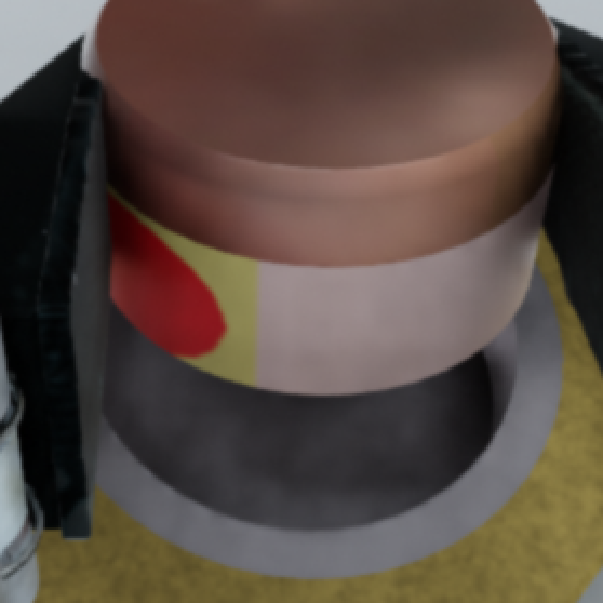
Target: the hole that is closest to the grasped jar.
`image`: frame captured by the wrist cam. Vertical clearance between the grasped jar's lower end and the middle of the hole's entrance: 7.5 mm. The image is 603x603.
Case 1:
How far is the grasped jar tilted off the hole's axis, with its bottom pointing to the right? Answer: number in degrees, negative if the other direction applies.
3

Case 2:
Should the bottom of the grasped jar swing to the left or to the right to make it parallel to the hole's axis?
left
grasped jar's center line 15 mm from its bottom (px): (315, 127)
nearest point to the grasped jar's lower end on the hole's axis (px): (302, 284)
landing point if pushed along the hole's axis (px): (304, 278)

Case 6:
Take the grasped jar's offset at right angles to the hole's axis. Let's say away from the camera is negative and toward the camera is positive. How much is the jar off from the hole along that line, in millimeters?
-6 mm

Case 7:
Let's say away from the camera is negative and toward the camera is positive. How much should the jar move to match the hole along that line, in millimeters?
+6 mm
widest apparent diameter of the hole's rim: 438 px
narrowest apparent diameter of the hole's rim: 373 px

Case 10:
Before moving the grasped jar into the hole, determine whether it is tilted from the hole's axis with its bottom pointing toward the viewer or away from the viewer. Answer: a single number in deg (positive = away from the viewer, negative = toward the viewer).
-12
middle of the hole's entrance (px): (297, 321)
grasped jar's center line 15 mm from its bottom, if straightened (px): (321, 151)
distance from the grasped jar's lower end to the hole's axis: 6 mm
